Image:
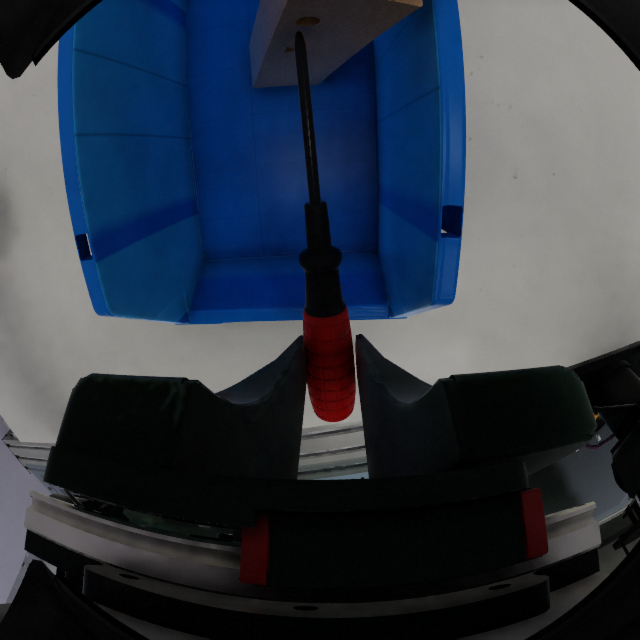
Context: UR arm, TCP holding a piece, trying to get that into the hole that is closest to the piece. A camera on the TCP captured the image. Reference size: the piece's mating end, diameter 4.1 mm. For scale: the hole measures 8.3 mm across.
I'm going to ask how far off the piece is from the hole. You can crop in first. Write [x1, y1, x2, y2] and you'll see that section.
[250, 0, 360, 110]
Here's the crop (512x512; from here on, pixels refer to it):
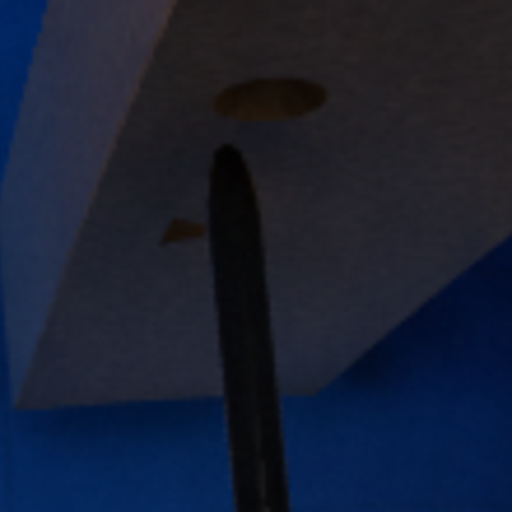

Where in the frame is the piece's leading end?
(226, 146)

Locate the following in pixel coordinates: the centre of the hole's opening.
(270, 100)

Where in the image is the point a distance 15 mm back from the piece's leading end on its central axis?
(243, 319)

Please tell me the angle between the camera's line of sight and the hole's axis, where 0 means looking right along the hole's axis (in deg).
65.2

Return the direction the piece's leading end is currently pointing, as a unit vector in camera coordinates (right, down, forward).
[-0.09, -0.87, -0.48]

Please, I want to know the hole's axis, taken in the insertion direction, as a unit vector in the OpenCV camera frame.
[-0.08, -0.89, -0.45]

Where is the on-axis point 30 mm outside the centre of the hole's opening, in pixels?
(305, 462)

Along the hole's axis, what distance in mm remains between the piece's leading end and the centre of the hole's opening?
2 mm

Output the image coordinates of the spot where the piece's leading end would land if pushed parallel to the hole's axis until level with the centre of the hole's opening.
(224, 124)

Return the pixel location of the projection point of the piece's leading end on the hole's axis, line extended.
(272, 123)

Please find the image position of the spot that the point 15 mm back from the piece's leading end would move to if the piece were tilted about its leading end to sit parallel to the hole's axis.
(242, 318)

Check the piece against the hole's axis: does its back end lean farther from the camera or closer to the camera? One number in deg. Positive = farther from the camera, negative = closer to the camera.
1.6

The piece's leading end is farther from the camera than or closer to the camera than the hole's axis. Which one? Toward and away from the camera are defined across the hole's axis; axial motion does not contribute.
farther

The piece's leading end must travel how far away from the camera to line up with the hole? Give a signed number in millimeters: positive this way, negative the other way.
-4

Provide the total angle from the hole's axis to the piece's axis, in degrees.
1.6
